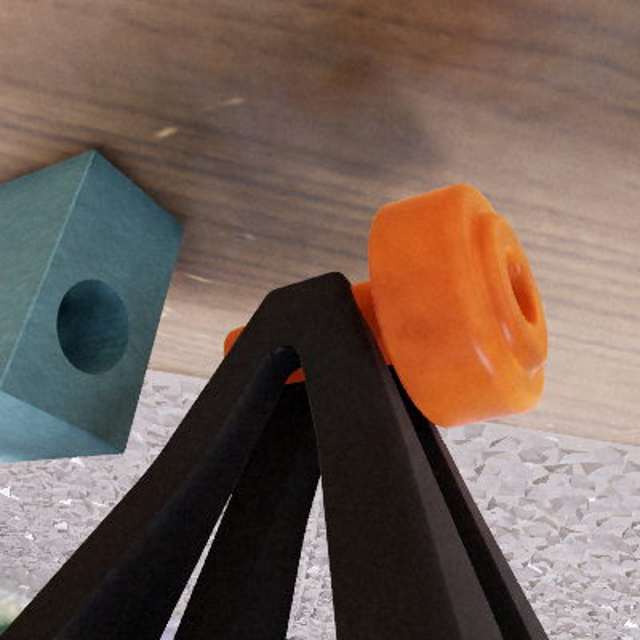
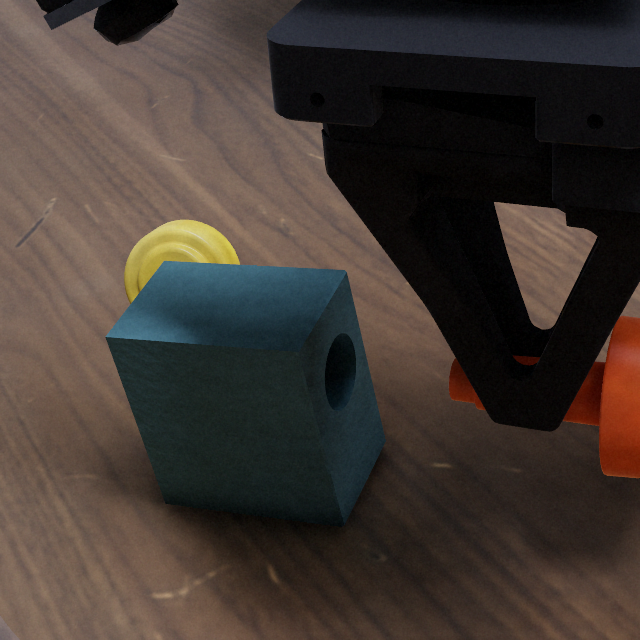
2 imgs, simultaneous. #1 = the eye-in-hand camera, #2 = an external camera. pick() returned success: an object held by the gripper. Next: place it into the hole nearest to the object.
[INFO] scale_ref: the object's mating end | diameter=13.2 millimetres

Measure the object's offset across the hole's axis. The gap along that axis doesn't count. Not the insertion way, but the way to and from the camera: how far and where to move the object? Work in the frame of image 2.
10.4 mm farther from the camera
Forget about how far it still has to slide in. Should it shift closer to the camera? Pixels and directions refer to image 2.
No
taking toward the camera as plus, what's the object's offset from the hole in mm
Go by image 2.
+10.4 mm
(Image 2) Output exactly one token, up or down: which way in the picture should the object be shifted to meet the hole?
down
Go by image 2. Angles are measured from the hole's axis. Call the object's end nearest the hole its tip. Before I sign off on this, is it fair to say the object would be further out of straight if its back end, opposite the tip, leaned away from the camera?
Yes
